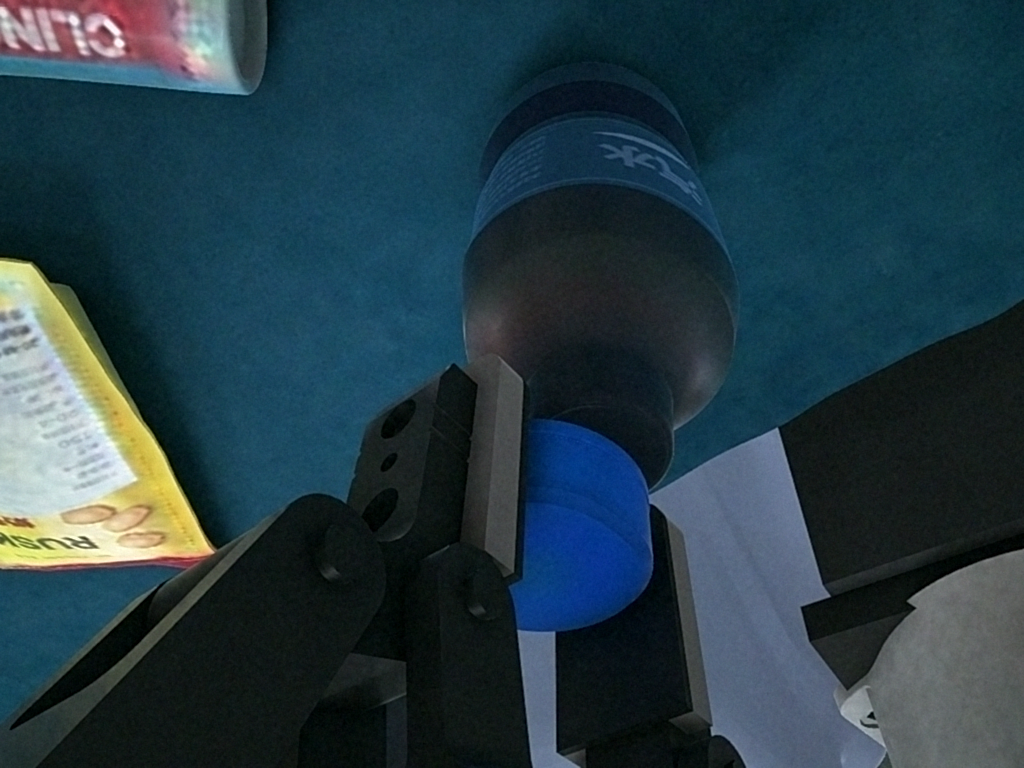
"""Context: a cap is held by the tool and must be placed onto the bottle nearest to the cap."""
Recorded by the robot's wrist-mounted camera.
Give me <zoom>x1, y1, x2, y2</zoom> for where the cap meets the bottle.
<zoom>270, 220, 730, 680</zoom>
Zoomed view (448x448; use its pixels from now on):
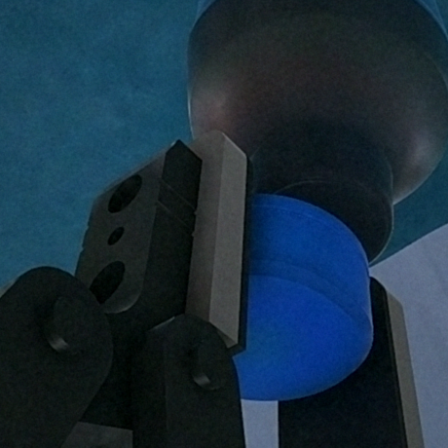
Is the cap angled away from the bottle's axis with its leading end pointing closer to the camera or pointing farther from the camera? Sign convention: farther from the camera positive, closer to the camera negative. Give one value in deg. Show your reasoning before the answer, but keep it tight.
If it were straight, the cap would be seen about 46° from end-on
It's seen about 49° from end-on
Its back end leans 49 - 46 = 3° farther from the camera, so its leading end points closer to the camera
So: -3
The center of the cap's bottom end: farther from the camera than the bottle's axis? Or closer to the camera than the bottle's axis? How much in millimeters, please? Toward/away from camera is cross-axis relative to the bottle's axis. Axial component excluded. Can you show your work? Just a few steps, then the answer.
Leading end at (263, 268), bottle at (318, 231)
Gap along the axis ≈ 18.2 mm
Pushed straight on, it lands at (267, 194)
Its miss has a component of 36.3 px closer to the camera
Scale that way ≈ 4.11 px/mm
Offset = 36.3 / 4.11 = 8.8 mm
So: Closer, 8.8 mm
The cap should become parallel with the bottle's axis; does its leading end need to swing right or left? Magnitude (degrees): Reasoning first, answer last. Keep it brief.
Leading end at (263, 268)
10 mm back along its center line: (263, 318)
If it were straight, that would be at (261, 316)
The difference has a component of 1.9 px right
At about 6.58 px/mm, that's 1.9 / 6.58 = 0.3 mm
Its back end leans asin(0.3 / 10) = 2° that way, so its leading end points left
So: Right, 2°
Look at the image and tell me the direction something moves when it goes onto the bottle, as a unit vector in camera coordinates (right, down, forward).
[0.06, -0.62, 0.78]
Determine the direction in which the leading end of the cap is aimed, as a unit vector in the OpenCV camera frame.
[0.03, -0.66, 0.75]
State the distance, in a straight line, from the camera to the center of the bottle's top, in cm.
15.3 cm
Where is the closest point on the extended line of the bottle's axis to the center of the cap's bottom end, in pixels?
(320, 306)
